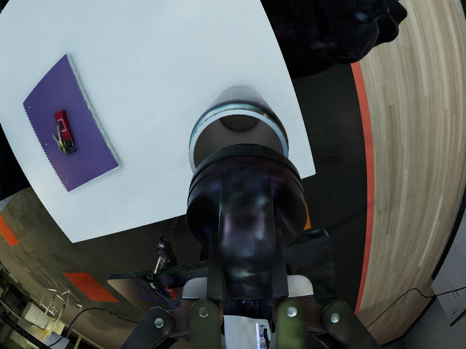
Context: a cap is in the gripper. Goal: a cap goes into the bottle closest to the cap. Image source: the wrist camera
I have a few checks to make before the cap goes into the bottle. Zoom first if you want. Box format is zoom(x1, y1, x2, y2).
zoom(110, 100, 350, 340)
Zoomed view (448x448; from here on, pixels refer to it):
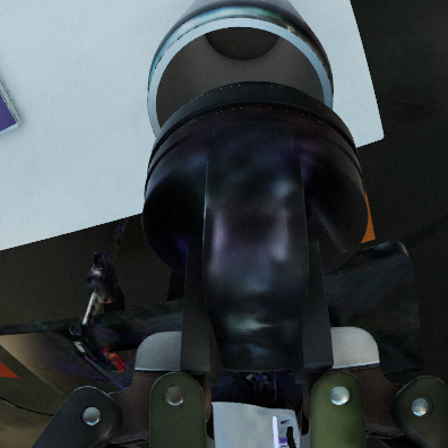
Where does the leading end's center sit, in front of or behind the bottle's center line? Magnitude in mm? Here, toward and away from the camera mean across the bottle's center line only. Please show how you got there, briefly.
Leading end at (254, 158), bottle at (240, 110)
Gap along the axis ≈ 17.3 mm
Pushed straight in, it lands at (253, 138)
Its miss has a component of 27.8 px away from the viewer
Scale that way ≈ 2.16 px/mm
Offset = 27.8 / 2.16 = 12.9 mm
So: Behind, 12.9 mm
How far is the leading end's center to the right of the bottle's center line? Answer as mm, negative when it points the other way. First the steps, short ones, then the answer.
Leading end at (254, 158), bottle at (240, 110)
Gap along the axis ≈ 17.3 mm
Pushed straight in, it lands at (253, 138)
Its miss has a component of 12.7 px to the right
Scale that way ≈ 2.4 px/mm
Offset = 12.7 / 2.4 = 5.3 mm
So: +5.3
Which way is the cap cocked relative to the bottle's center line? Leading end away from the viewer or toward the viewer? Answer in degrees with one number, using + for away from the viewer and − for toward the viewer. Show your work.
If it were straight, the cap would be seen about 30° from end-on
It's seen about 42° from end-on
Its tail end leans 42 - 30 = 12° away from the viewer, so its leading end points toward the viewer
So: -12
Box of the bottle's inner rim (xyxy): [155, 26, 324, 181]
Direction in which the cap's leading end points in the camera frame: [0.03, -0.63, 0.78]
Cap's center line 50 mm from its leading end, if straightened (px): (257, 248)
